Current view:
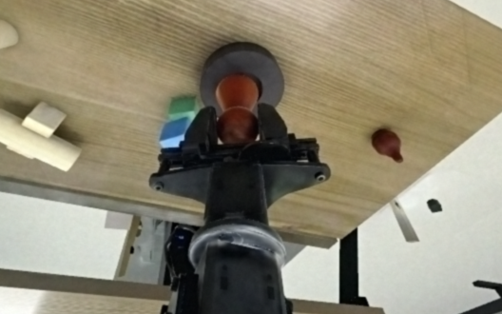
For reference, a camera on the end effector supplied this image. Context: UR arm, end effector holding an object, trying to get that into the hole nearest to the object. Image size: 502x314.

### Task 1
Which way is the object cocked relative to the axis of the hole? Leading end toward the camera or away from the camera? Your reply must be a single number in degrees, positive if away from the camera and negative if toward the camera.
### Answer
6
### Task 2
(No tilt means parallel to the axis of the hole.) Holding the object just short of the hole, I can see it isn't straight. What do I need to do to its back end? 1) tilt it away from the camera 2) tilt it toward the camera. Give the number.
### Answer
1
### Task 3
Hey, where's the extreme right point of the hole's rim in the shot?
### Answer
[262, 87]
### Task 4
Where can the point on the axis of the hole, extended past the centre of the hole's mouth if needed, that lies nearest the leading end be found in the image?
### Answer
[244, 102]
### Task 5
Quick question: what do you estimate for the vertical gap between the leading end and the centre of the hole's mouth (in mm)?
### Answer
20.5
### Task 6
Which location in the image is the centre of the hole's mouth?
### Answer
[242, 90]
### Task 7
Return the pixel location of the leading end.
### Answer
[237, 93]
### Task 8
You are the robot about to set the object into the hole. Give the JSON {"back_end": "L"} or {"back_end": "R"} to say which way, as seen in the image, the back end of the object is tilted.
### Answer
{"back_end": "L"}
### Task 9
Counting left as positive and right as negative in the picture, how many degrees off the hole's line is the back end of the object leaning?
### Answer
3°
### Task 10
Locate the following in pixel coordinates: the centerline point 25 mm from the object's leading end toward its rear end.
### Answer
[237, 106]
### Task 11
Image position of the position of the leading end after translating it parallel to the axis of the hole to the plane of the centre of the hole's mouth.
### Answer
[235, 82]
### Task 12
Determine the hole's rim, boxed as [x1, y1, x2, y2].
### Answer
[221, 72, 262, 107]
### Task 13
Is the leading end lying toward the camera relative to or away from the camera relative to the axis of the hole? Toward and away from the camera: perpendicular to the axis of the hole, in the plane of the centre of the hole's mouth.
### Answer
toward
